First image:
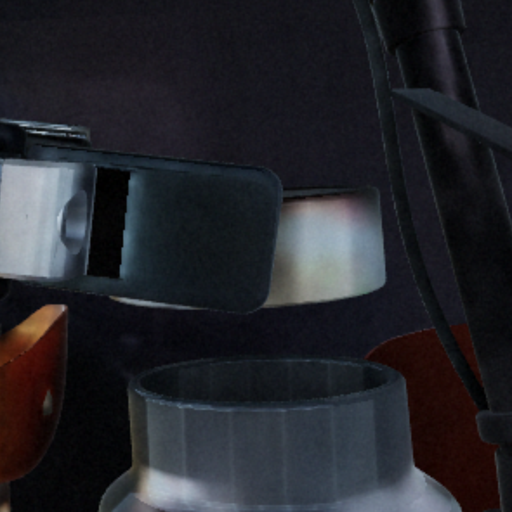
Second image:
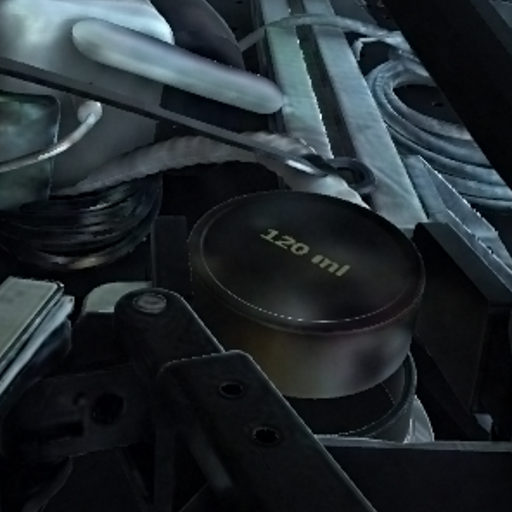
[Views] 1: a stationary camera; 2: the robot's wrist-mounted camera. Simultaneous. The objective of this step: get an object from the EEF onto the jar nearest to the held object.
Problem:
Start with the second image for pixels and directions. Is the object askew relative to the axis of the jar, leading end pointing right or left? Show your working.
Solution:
Leading end at (294, 313)
10 mm back along its center line: (300, 276)
If it were straight, that would be at (296, 276)
The difference has a component of 3.9 px right
At about 4.92 px/mm, that's 3.9 / 4.92 = 0.8 mm
Its back end leans asin(0.8 / 10) = 5° that way, so its leading end points left
=> left
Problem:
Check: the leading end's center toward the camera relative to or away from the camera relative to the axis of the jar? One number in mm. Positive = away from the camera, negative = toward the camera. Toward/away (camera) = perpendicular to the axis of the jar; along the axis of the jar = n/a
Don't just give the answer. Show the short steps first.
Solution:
The second image: leading end at (294, 313), jar at (310, 358)
The first image: leading end at (240, 286), jar at (259, 373)
Let g be the gap along the axis, d the offset away from the second image's camera, and s the offset to the right in the second image
s ≈ -3.9 mm
In the second image it looks 9.0 mm out along the axis: 0.73 g + 0.69 d + 0.01 s = 9.0
In the first image it looks -2.0 mm across the axis (right is positive): 0.98 d - 0.18 s = -2.0
Solving: g = 15.0 mm, d = -2.8 mm
=> -2.8
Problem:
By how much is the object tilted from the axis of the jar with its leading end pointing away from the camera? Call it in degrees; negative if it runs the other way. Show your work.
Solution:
If it were straight, the object would be seen about 50° from end-on
It's seen about 51° from end-on
Its back end leans 51 - 50 = 1° away from the camera, so its leading end points toward the camera
=> -1
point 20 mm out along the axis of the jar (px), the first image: (249, 258)
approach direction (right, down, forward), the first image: [0.07, 0.99, -0.09]
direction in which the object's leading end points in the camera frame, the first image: [0.08, 1.00, -0.01]
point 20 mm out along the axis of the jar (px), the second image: (314, 288)
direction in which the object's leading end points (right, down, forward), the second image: [-0.01, 0.88, 0.47]
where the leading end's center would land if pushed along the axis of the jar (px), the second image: (292, 365)
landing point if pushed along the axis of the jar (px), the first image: (247, 369)
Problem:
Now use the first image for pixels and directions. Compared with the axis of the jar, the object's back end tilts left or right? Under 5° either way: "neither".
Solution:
neither
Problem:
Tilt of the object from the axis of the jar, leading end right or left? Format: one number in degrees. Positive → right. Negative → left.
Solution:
0
